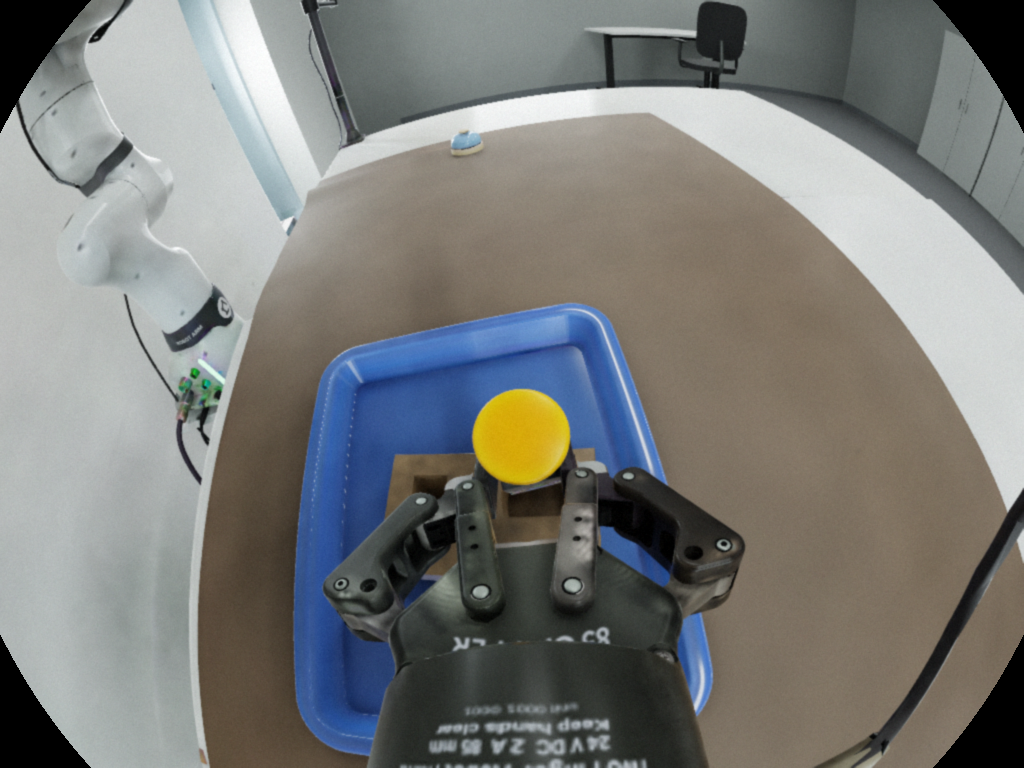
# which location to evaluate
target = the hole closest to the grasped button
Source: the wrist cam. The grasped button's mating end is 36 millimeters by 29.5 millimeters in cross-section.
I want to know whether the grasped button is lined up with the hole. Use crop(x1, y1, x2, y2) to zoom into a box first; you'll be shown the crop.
crop(410, 280, 650, 520)
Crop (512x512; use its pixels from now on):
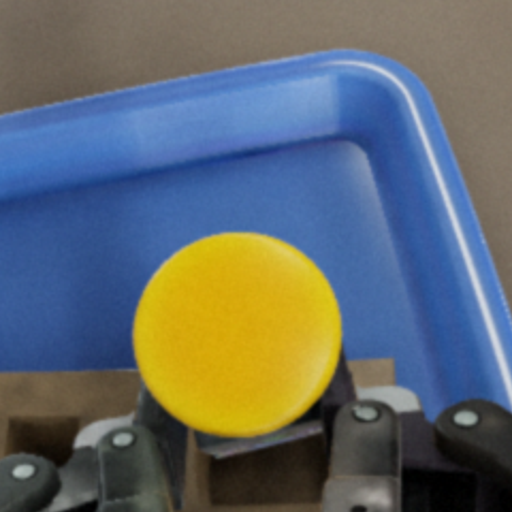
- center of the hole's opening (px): [262, 449]
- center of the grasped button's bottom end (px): [263, 394]
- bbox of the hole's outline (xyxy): [192, 393, 333, 506]
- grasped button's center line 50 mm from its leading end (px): [248, 358]
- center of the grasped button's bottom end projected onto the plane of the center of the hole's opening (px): [272, 430]
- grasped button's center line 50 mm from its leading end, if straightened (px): [240, 302]
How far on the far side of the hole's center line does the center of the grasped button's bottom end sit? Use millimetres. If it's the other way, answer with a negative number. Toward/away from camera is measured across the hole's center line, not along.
+5.0
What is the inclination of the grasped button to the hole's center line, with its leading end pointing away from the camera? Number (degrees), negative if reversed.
+15
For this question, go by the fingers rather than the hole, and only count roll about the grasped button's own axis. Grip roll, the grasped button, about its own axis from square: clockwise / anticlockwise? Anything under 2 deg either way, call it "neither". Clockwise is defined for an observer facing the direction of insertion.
anticlockwise
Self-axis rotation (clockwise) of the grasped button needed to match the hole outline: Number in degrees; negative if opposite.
+13
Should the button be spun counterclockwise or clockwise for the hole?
Clockwise
